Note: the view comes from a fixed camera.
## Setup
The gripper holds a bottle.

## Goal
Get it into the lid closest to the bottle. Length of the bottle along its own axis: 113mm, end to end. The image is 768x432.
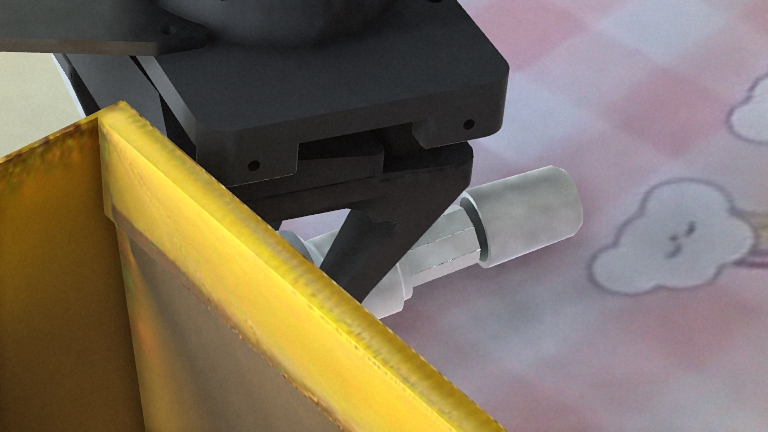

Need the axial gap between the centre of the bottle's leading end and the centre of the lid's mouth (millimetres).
2.9 mm
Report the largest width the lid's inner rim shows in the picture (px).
68 px
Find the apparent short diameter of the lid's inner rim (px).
20 px
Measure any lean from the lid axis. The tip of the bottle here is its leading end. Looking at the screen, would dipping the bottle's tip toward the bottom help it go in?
Yes
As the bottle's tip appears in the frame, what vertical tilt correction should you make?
Tip tilted down
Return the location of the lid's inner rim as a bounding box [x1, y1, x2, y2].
[459, 196, 488, 262]
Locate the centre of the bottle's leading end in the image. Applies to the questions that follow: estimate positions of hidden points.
(467, 233)
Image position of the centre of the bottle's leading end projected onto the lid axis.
(462, 233)
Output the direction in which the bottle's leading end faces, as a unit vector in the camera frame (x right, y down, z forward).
[0.91, -0.33, 0.26]
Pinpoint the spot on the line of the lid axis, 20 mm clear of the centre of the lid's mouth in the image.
(392, 256)
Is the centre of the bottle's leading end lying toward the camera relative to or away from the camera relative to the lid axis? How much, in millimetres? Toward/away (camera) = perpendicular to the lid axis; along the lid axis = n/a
Toward, 3.5 mm
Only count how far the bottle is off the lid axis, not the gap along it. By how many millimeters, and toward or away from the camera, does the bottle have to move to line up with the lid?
3.5 mm away from the camera.
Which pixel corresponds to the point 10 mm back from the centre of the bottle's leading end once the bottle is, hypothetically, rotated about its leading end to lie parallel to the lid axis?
(426, 246)
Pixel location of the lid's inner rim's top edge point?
(463, 196)
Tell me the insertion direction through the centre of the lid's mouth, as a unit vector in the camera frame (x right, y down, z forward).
[0.92, -0.30, 0.27]
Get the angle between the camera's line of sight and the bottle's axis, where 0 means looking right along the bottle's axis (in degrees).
73°
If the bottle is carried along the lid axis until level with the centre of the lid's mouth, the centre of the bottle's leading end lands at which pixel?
(478, 229)
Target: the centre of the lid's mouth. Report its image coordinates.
(473, 229)
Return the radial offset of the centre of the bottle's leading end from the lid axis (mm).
3.5 mm
